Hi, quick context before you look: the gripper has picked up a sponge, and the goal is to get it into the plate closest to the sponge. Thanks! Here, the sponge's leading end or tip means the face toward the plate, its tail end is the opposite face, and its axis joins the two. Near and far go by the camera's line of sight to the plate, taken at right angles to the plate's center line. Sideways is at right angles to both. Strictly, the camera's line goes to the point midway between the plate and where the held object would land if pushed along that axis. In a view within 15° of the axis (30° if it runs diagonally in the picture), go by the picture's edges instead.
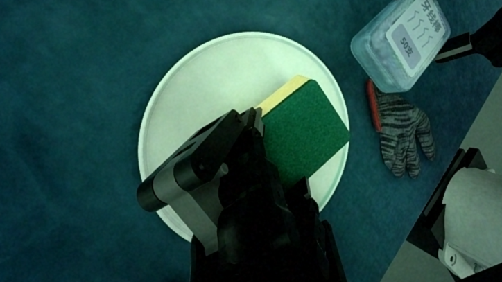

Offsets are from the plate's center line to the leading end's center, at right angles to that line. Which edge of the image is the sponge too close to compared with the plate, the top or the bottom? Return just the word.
top
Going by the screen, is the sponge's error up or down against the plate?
The error is up on the screen.
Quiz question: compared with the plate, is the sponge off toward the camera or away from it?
Toward it
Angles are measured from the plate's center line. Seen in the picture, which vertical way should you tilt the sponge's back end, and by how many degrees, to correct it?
Up, 12°
